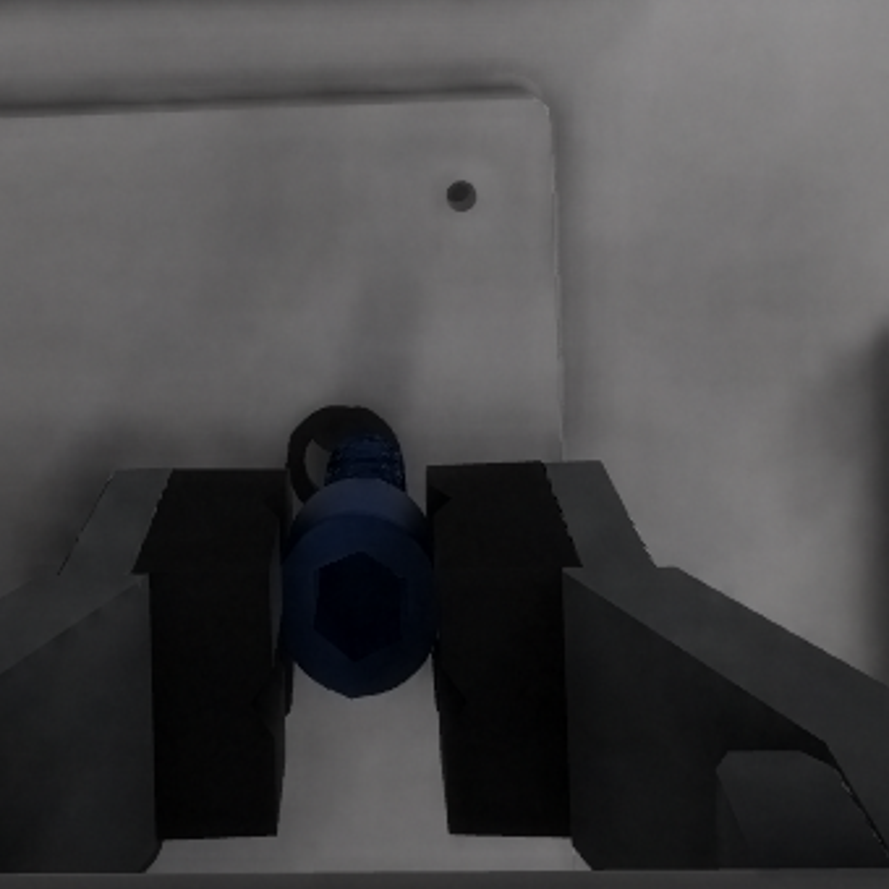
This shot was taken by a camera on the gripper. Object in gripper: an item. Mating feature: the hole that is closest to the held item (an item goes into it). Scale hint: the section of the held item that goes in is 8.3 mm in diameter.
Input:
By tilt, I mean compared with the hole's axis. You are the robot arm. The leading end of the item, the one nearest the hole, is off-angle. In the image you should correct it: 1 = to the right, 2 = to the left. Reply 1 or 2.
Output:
2
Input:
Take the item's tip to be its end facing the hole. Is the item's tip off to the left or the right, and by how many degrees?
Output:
The right, 3°
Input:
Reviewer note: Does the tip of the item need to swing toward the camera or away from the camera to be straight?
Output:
The tip needs to swing 11° toward the camera.
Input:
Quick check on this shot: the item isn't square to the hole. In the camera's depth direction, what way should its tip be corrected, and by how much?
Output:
Toward the camera, 11°
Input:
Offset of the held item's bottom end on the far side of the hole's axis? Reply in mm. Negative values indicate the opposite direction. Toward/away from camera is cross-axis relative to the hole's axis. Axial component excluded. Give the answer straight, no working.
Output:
-2
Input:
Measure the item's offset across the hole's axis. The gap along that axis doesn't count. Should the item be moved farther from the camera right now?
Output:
Yes
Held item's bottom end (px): (365, 472)
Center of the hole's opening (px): (344, 462)
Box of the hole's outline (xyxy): [304, 422, 384, 501]
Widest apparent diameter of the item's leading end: 84 px
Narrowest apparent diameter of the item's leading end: 77 px
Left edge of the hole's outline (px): (304, 464)
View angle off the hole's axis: 28°
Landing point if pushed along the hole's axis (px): (363, 446)
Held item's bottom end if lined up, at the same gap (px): (345, 489)
